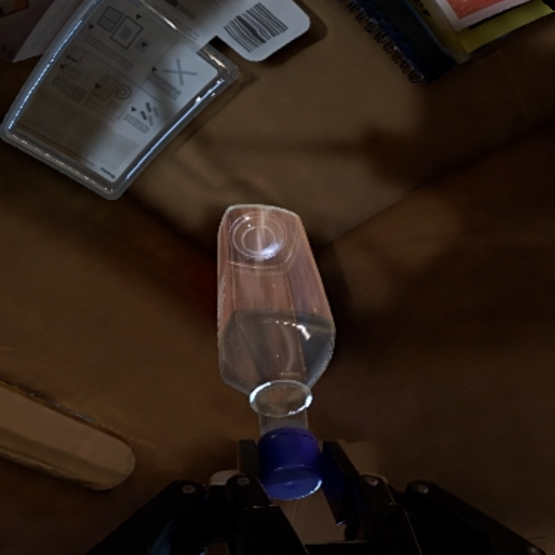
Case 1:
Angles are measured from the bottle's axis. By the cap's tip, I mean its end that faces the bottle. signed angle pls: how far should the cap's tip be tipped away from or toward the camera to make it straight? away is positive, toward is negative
-11°
